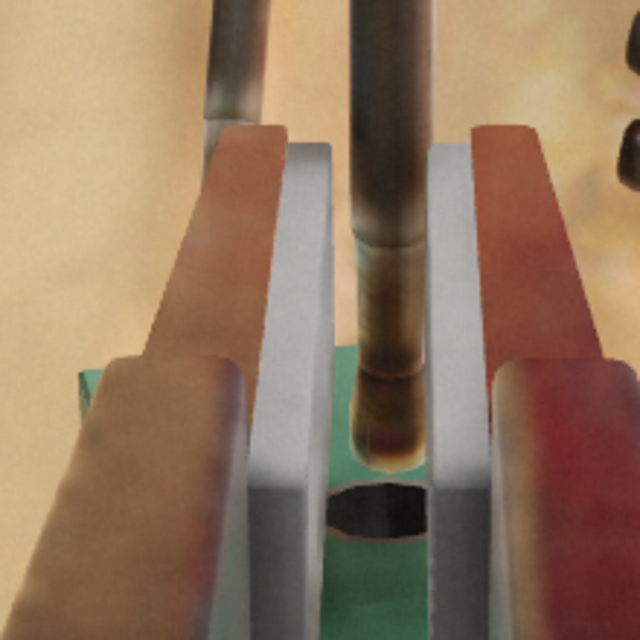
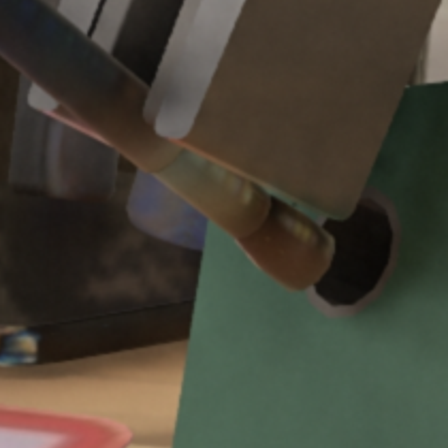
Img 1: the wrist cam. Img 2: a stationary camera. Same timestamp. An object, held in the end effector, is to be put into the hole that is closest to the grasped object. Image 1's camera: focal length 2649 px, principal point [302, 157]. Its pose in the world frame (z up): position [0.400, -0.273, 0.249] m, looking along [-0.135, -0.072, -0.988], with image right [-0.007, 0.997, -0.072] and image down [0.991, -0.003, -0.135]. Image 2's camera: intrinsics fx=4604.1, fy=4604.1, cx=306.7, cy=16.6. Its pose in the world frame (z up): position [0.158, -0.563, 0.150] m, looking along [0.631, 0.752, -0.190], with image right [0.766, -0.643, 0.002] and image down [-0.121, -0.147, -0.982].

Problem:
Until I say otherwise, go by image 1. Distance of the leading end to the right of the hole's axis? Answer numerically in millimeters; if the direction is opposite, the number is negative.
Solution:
0
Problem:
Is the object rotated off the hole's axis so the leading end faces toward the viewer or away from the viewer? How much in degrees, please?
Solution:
Away, 14.3°
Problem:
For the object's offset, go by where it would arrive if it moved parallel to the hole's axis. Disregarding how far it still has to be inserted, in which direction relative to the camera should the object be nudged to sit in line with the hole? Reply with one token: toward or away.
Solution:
toward
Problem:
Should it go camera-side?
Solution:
Yes.
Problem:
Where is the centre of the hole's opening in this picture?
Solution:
[385, 510]
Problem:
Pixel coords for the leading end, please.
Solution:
[391, 447]
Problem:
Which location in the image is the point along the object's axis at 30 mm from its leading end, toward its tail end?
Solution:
[392, 84]
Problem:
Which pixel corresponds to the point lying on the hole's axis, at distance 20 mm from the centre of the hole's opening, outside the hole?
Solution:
[381, 245]
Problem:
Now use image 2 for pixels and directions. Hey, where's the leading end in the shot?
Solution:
[306, 260]
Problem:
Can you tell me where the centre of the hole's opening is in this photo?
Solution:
[351, 251]
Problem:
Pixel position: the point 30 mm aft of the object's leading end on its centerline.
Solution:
[74, 70]
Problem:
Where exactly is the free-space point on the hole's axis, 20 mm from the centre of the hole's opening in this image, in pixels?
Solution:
[179, 184]
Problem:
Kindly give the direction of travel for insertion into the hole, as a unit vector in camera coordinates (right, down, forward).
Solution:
[0.69, 0.30, 0.65]
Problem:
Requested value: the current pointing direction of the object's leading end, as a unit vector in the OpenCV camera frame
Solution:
[0.61, 0.53, 0.59]
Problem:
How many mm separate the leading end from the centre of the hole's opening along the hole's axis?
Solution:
4 mm
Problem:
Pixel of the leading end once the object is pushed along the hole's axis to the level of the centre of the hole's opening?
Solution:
[339, 273]
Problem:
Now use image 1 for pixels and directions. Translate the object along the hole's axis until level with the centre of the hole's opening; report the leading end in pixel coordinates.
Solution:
[392, 498]
